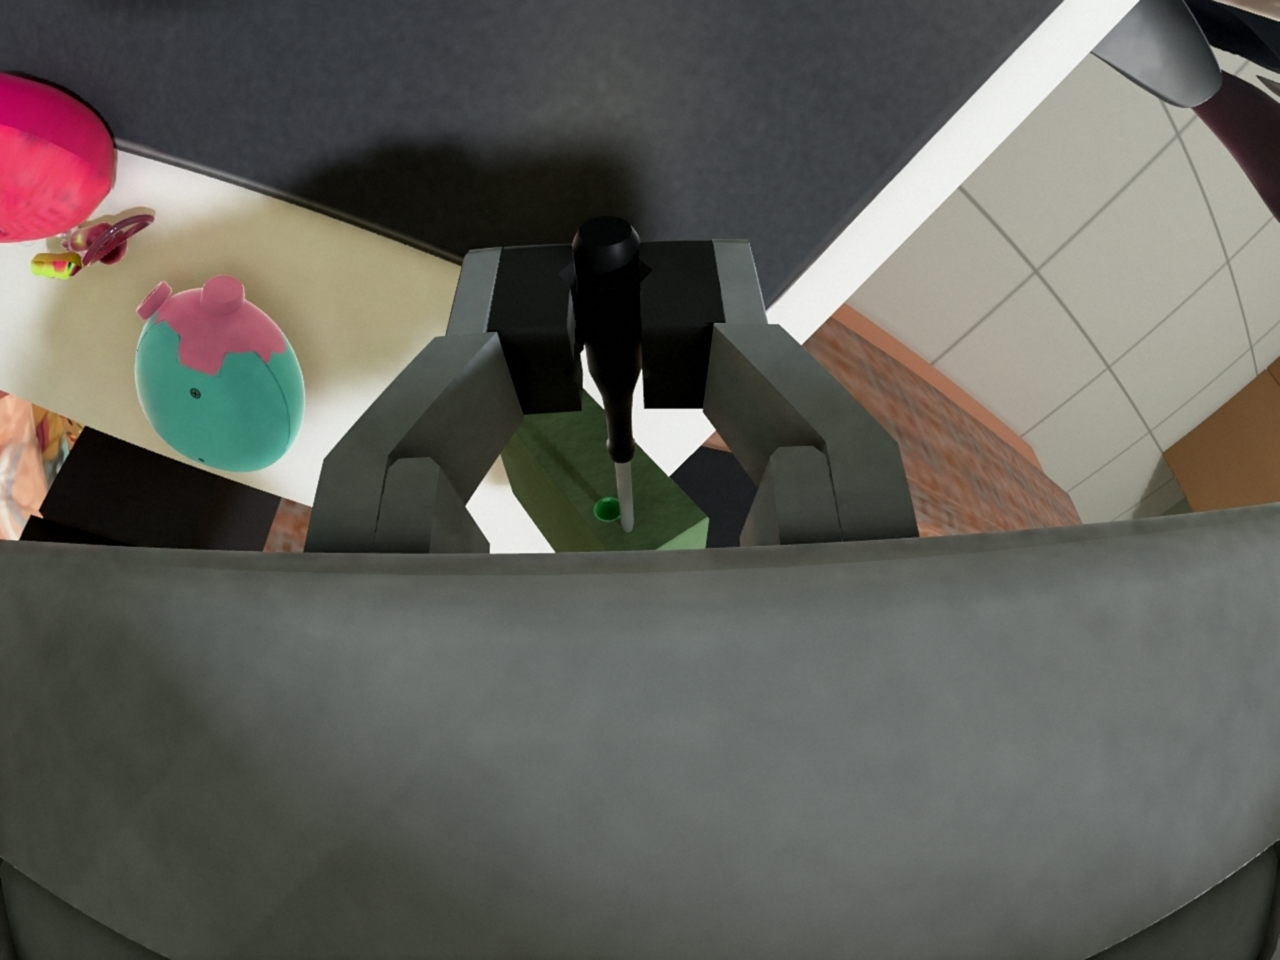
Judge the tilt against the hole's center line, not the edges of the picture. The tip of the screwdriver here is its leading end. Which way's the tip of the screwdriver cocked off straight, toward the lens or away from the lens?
Away
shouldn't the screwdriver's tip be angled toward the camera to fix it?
yes
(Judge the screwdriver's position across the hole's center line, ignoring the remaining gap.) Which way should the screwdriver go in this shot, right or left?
It should go left.
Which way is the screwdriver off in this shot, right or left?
It's off to the right.
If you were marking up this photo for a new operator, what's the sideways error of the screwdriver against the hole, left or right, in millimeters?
Right, 4.4 mm
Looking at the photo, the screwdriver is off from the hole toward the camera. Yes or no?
Yes
